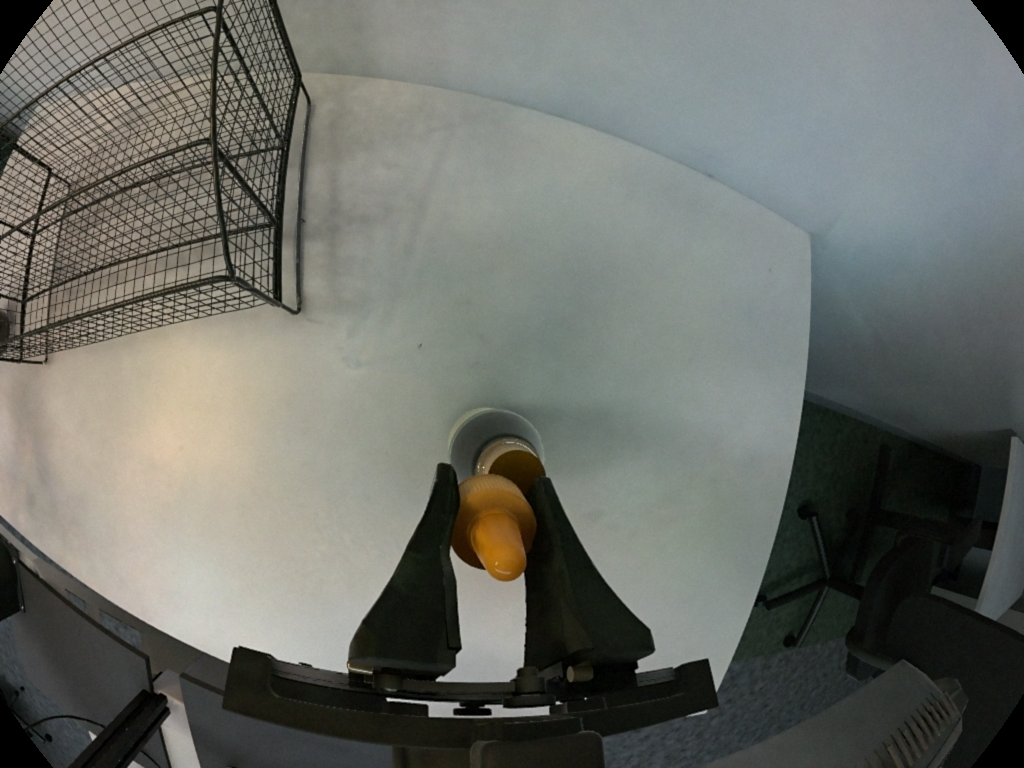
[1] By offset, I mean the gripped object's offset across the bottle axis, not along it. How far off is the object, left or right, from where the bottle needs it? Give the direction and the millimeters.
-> 15.2 mm left
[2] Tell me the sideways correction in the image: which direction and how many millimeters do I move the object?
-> Right, 15.2 mm
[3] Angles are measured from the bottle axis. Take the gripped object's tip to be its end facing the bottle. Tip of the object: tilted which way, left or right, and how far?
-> 2.2° to the left
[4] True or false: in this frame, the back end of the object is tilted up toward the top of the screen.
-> False
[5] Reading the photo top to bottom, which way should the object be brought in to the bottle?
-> Toward the top
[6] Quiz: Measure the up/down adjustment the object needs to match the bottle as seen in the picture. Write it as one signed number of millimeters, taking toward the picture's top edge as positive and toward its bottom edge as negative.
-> +8.8 mm
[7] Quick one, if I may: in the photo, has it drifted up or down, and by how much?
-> Down, 8.8 mm
